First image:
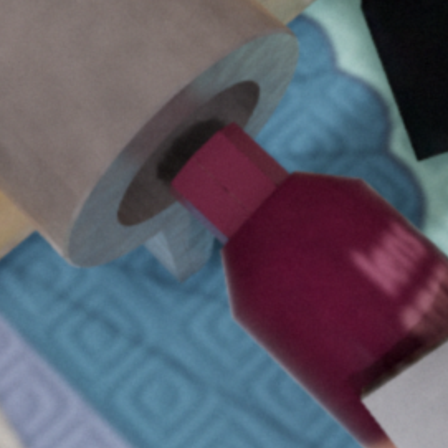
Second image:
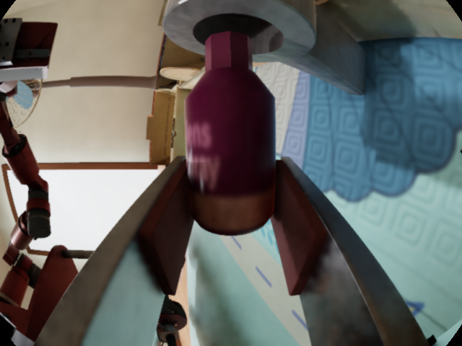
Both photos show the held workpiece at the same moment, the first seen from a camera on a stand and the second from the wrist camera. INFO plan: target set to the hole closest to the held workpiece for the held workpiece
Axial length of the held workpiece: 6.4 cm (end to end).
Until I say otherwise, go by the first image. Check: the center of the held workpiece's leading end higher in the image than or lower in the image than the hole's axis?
Higher
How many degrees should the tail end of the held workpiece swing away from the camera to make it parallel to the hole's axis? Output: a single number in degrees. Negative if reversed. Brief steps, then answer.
If it were straight, the held workpiece would be seen about 74° from end-on
It's seen about 82° from end-on
Its tail end leans 82 - 74 = 8° further from the camera, so its leading end points nearer to the camera
Answer: -8
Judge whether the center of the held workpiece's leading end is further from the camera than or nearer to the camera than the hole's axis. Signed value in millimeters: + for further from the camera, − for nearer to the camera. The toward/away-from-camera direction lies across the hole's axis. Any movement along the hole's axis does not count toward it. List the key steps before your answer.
The first image: leading end at x=201, y=157, hole at x=191, y=155
The second image: leading end at x=228, y=40, hole at x=238, y=37
Let g be the gap along the axis, d the offset away from the first image's camera, and s the offset downward in the first image
s ≈ -0.9 mm
In the first image it looks 1.4 mm out along the axis: 0.96 g + 0.28 d = 1.4
In the second image it looks -3.2 mm across the axis (right is positive): 0.98 d - 0.18 s = -3.2
Solving: g = 2.5 mm, d = -3.4 mm
Answer: -3.4
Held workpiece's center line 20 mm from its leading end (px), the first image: x=289, y=240
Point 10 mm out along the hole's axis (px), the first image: x=232, y=194
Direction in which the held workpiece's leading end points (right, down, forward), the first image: [-0.73, -0.68, 0.08]
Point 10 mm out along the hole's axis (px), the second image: x=235, y=62
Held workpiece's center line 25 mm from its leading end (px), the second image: x=230, y=108
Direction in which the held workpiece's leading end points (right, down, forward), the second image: [-0.02, -0.97, -0.25]
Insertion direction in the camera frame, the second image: [0.11, -0.96, -0.24]
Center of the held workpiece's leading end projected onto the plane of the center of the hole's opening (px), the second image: x=229, y=35
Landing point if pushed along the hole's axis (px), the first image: x=191, y=147
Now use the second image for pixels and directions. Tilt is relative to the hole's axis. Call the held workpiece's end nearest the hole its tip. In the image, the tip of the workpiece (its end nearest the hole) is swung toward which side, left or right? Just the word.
left
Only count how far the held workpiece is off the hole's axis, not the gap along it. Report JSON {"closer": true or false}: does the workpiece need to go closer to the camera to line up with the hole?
{"closer": false}
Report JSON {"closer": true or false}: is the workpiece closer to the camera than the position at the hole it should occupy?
{"closer": true}
